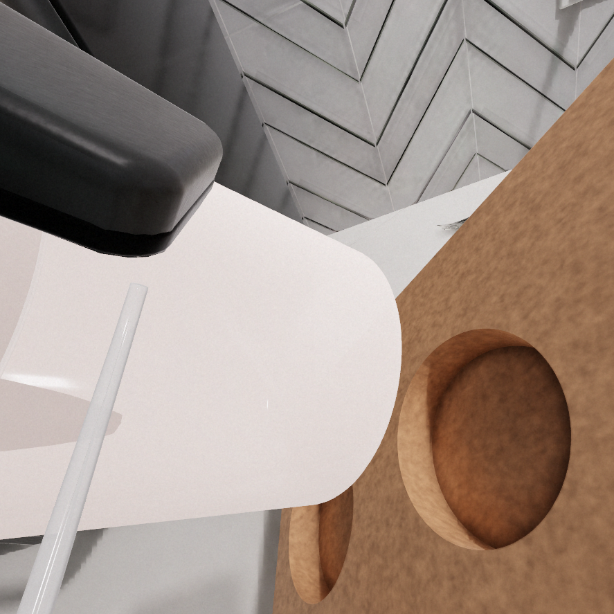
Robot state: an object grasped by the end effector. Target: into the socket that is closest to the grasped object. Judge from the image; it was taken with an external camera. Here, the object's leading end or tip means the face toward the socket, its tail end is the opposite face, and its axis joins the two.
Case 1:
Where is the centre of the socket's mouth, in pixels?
[462, 424]

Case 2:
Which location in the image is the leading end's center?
[326, 368]

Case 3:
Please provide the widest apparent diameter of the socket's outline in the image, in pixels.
222

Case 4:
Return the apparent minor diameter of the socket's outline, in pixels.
172

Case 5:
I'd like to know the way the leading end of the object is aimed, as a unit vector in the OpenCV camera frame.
[0.82, 0.24, 0.51]

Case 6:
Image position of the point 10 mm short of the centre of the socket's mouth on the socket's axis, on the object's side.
[428, 414]

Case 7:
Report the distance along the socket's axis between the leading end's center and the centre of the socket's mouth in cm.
3.6 cm

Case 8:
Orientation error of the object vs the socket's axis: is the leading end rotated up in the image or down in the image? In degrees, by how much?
7° up

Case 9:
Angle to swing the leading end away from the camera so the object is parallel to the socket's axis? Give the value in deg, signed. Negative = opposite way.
-8

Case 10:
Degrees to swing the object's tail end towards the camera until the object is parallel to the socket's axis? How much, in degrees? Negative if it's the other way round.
-8

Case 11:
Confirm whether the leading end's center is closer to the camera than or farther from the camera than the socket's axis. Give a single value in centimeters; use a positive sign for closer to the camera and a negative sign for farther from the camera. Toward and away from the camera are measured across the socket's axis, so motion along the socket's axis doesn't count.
0.0
